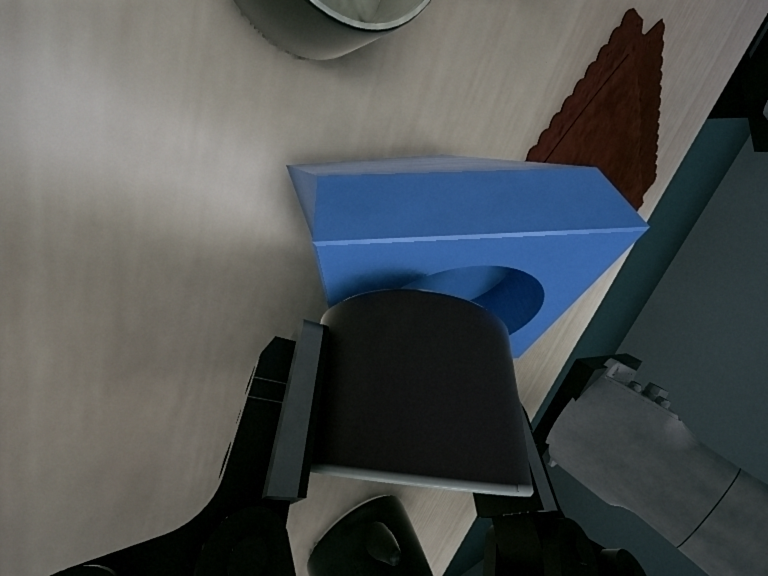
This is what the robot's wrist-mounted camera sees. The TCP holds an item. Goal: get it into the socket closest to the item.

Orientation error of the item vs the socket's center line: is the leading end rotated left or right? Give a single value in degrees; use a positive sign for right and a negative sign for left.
11.2
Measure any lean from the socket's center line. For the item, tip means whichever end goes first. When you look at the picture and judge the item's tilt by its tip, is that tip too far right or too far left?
The tip is too far right.
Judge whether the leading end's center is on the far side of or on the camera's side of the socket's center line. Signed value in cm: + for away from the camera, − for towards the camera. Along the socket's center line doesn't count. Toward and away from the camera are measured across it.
-1.25
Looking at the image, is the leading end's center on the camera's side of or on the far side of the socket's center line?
camera's side
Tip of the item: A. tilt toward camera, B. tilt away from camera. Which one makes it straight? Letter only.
B
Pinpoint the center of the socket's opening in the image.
[454, 320]
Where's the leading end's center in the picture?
[411, 331]
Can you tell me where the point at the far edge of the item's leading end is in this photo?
[422, 359]
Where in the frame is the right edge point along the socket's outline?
[543, 304]
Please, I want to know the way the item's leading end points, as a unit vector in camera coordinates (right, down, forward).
[0.10, -0.85, 0.52]
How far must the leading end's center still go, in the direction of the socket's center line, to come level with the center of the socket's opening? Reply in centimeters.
0.73 cm
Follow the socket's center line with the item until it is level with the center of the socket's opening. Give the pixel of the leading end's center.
[408, 311]
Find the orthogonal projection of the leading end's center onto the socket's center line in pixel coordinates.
[459, 338]
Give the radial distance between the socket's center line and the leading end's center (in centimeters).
1.95 cm
